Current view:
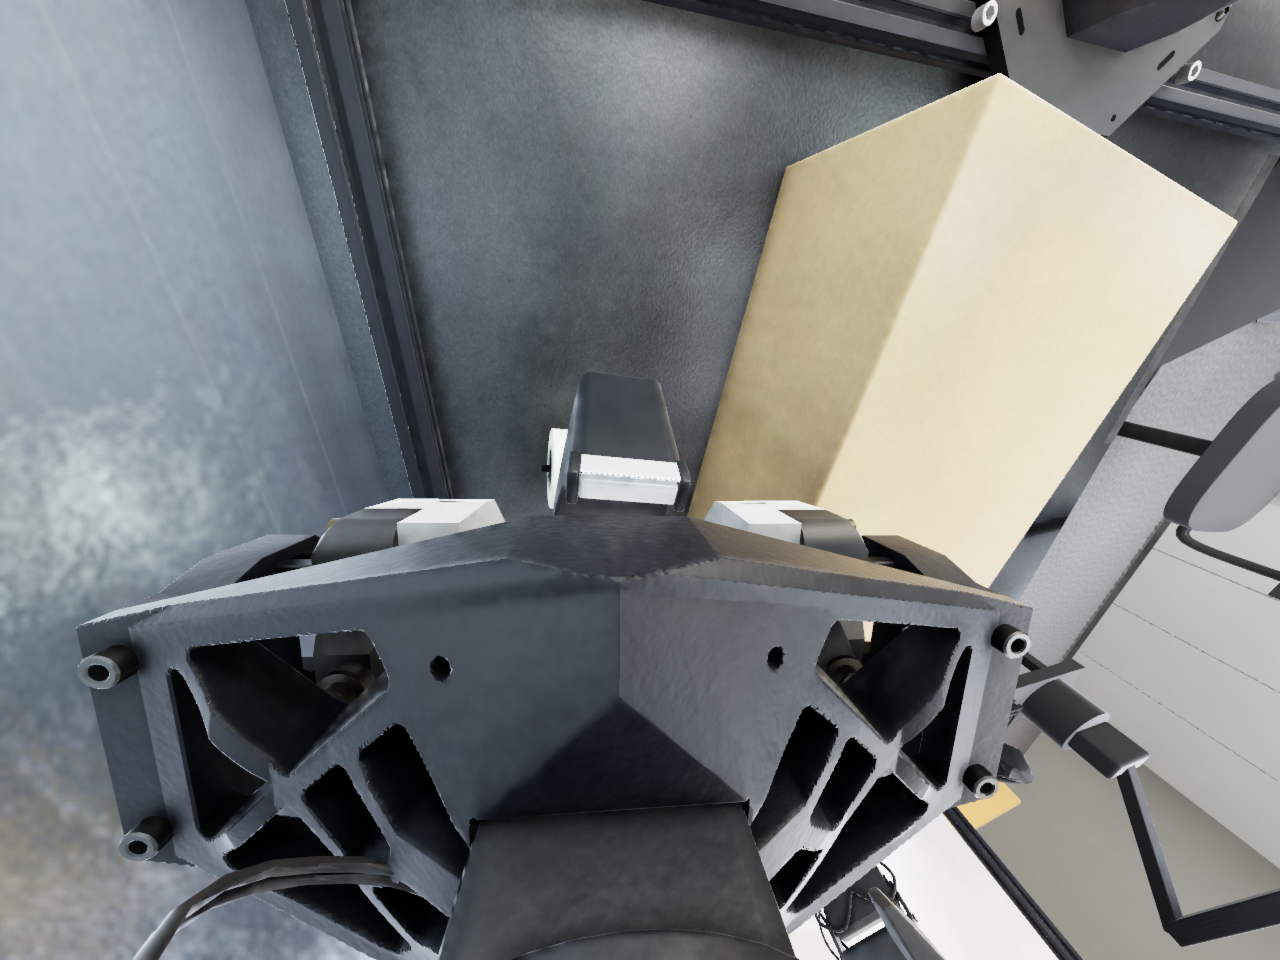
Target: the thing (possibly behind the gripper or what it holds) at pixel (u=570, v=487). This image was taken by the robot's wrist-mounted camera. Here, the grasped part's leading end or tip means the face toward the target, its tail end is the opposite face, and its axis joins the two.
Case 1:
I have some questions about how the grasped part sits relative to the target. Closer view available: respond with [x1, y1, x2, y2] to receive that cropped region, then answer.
[380, 250, 840, 710]
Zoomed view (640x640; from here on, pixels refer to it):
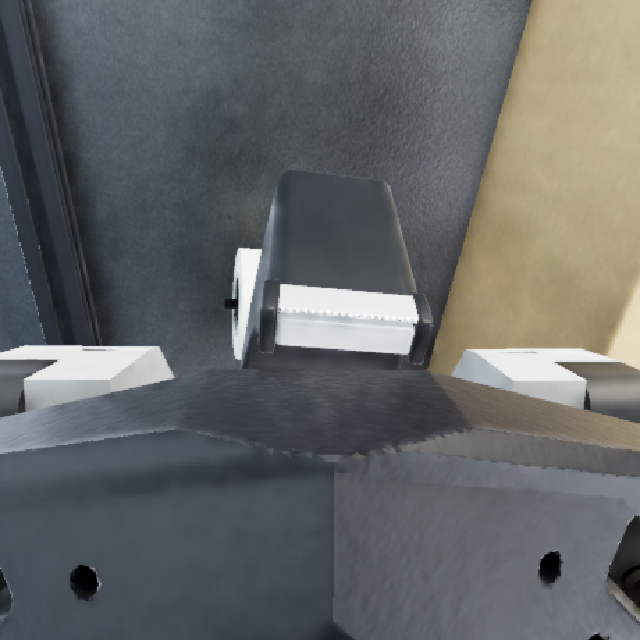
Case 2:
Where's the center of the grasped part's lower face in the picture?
(309,374)
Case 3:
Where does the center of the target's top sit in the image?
(264,329)
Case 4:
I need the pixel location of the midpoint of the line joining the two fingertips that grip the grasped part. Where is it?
(311,393)
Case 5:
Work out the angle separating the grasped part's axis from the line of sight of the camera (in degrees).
42.2°
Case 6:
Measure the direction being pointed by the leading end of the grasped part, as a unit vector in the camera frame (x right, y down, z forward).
[-0.08, -0.60, 0.80]
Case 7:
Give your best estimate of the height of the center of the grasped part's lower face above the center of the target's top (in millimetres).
38.1 mm
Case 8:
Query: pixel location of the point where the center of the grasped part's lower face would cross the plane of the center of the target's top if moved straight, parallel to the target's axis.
(292,327)
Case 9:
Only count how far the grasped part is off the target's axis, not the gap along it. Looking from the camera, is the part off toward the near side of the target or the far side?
Far side
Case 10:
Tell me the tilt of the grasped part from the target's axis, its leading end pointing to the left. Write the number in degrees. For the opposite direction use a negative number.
-12.4
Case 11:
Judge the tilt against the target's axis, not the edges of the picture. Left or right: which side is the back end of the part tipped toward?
Left
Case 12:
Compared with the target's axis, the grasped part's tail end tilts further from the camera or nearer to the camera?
further
